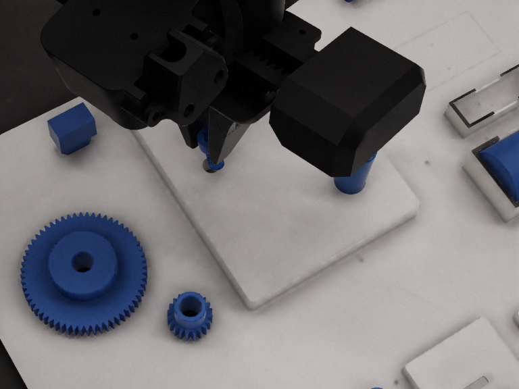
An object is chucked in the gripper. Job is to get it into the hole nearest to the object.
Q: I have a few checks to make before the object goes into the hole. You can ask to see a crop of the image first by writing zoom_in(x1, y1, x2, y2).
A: zoom_in(160, 110, 260, 210)
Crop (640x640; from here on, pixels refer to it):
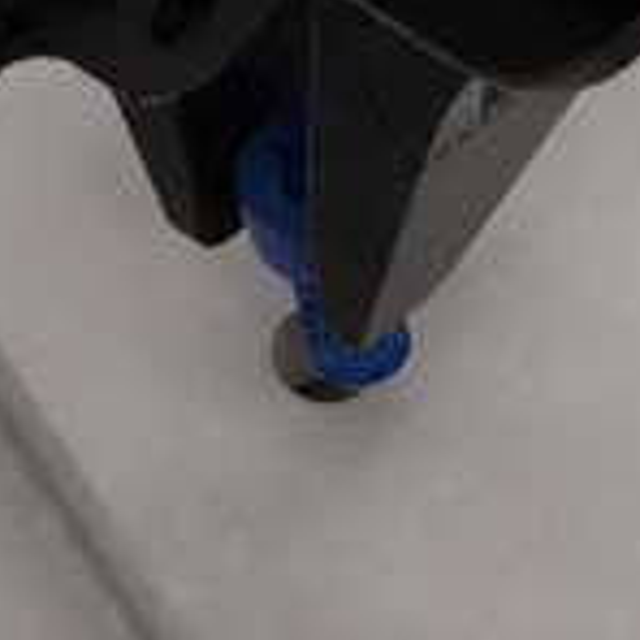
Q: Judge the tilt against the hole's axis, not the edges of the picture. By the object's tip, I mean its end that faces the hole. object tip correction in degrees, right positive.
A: -10
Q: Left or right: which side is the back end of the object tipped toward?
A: Left
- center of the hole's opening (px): (325, 352)
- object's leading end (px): (361, 346)
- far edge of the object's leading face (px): (365, 302)
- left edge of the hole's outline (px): (270, 347)
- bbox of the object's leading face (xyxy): [312, 303, 411, 390]
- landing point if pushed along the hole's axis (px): (360, 357)
